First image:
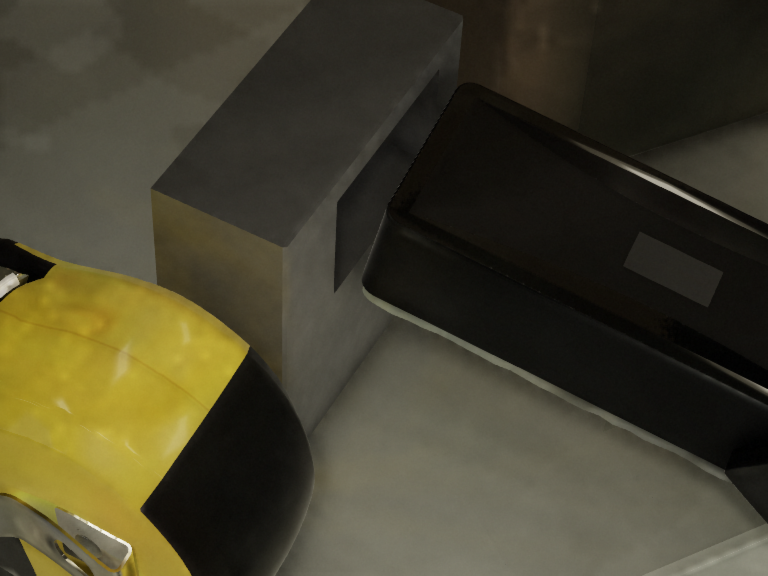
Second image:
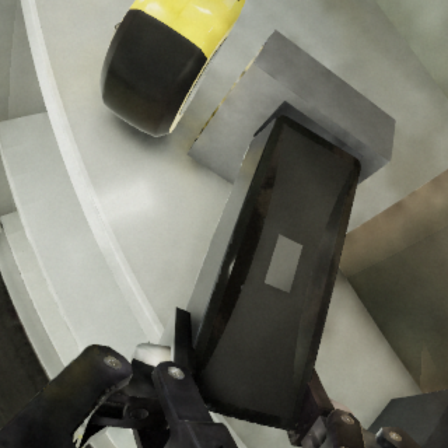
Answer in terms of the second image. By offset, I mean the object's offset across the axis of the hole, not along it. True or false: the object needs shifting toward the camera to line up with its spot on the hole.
False
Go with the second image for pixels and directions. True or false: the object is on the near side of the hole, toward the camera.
True
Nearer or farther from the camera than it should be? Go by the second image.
nearer
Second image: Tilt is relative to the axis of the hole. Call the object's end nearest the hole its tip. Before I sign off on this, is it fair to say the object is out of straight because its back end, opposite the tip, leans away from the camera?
Yes
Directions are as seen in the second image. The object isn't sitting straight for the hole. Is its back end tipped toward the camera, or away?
Away
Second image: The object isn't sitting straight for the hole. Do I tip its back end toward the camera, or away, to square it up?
Toward
